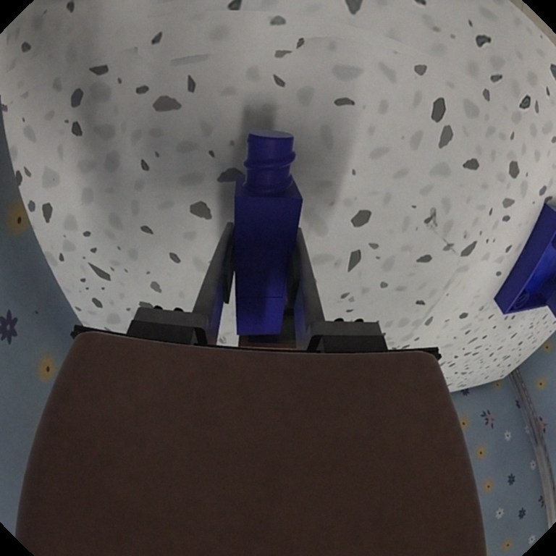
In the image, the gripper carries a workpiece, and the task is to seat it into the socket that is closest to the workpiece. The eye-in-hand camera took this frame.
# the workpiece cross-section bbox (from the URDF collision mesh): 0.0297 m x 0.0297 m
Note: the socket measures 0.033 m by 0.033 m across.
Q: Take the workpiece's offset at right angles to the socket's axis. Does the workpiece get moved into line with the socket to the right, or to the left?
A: right
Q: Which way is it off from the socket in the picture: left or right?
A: Left
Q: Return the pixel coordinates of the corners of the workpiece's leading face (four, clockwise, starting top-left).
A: [236, 303], [275, 302], [279, 334], [236, 335]
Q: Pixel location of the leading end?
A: [257, 318]
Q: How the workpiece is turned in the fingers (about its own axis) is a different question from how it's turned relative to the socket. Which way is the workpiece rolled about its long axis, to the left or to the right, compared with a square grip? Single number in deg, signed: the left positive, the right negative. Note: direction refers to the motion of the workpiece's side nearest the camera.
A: -6
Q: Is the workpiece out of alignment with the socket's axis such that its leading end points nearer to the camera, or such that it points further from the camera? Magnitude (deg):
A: 0°
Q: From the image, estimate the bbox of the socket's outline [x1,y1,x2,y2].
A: [253, 303, 300, 340]
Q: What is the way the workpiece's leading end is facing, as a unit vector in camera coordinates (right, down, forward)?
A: [-0.10, 0.74, 0.67]
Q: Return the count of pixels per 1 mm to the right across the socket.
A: 1.4
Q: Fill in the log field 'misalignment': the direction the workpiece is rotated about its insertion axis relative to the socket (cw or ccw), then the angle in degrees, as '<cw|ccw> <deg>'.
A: ccw 5
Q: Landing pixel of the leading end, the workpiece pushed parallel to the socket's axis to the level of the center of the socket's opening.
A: [257, 319]
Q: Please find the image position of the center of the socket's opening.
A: [276, 320]
